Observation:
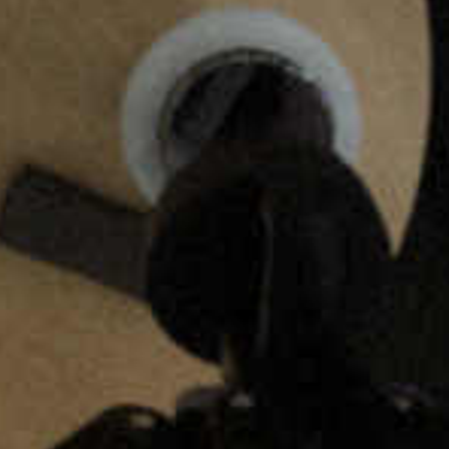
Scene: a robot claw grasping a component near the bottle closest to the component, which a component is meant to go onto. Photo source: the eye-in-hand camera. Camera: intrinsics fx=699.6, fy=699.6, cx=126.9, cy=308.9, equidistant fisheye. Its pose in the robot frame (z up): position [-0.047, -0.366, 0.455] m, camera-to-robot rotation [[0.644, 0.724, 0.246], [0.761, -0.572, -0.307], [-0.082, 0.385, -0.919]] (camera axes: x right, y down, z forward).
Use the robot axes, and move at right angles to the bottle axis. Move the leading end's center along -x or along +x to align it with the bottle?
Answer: -x
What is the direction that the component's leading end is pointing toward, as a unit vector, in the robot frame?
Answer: [-0.25, 0.16, -0.95]
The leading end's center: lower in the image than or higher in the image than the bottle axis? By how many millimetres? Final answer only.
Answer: lower, 23.1 mm
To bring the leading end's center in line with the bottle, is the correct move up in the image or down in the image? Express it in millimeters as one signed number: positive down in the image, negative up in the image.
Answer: -23.1
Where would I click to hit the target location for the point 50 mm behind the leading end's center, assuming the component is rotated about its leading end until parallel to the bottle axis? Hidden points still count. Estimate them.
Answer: (284, 303)
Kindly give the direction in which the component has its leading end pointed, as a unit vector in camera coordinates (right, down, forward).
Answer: [0.04, -0.64, 0.76]
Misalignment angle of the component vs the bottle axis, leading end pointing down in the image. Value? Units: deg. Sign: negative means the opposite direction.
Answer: -17
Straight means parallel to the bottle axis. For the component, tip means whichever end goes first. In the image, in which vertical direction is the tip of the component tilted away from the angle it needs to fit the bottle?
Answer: Up
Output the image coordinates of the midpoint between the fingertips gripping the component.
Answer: (278, 360)
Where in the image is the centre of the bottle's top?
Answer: (250, 144)
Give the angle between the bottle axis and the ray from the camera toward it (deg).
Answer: 10°
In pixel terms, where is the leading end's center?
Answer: (262, 238)
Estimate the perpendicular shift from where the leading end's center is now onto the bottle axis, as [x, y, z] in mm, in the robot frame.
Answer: [-19.0, 13.4, 0.0]
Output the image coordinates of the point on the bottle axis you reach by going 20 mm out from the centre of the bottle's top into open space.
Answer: (256, 154)
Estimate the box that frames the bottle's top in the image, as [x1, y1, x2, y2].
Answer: [161, 56, 337, 228]
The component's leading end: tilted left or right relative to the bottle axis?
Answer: left
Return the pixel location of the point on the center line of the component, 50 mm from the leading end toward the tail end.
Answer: (285, 358)
